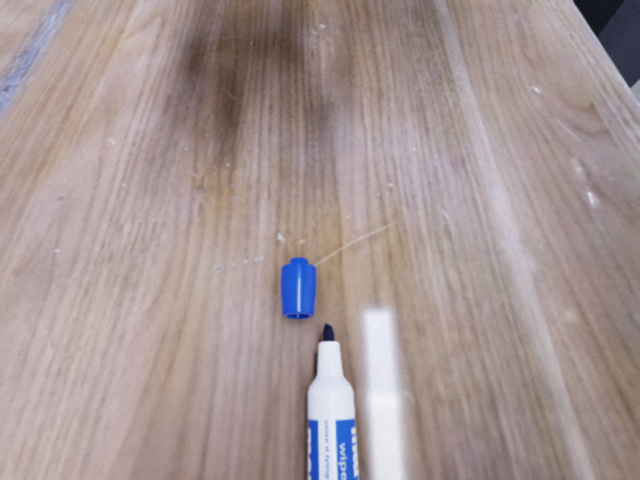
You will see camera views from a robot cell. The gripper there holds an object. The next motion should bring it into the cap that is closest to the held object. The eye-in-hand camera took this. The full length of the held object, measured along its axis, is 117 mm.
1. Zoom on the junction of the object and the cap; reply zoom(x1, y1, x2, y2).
zoom(250, 260, 410, 420)
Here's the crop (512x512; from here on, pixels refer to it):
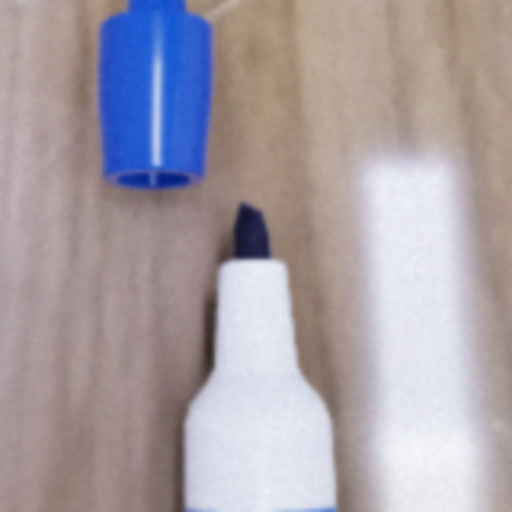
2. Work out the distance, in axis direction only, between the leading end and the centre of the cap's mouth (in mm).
4.6 mm
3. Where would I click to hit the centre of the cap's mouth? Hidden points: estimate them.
(153, 180)
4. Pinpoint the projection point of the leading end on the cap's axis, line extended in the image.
(153, 211)
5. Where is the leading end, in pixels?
(246, 199)
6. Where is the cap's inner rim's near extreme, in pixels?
(152, 172)
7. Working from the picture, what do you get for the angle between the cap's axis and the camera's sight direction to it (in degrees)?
78 deg
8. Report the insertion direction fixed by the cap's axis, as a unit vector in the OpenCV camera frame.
[-0.02, -0.90, 0.44]
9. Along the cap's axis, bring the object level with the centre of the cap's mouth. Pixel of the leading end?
(245, 165)
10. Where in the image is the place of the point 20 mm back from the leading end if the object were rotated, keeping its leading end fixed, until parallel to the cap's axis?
(250, 358)
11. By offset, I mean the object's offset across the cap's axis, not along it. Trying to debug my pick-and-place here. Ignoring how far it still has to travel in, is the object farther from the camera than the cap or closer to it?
Closer
